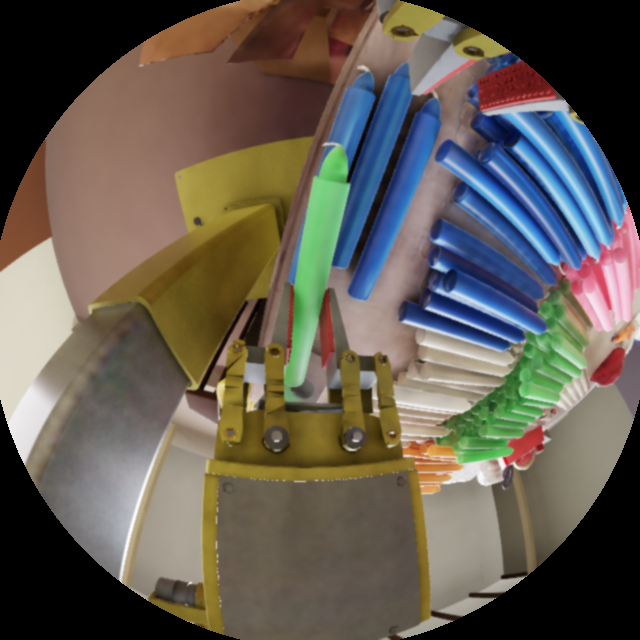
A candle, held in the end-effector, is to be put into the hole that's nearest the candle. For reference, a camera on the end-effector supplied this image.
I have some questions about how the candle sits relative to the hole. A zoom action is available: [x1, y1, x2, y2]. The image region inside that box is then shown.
[240, 320, 340, 420]
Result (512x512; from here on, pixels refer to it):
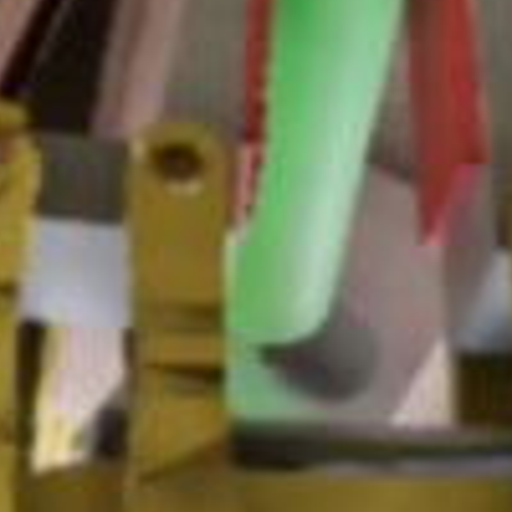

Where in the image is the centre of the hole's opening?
[319, 347]

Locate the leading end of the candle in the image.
[270, 299]

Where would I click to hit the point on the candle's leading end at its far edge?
[287, 259]

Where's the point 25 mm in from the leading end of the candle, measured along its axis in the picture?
[285, 214]

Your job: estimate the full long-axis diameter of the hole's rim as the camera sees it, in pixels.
128

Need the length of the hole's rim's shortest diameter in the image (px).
101

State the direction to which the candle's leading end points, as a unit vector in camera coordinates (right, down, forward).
[-0.19, 0.80, 0.57]

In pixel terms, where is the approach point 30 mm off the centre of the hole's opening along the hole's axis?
[355, 263]

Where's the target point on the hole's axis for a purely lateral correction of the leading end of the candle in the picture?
[337, 304]

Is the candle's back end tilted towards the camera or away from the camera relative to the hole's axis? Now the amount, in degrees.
1° away

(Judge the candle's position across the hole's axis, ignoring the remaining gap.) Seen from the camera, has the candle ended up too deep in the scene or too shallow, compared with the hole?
Too shallow

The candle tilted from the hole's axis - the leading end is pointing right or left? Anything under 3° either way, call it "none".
Right
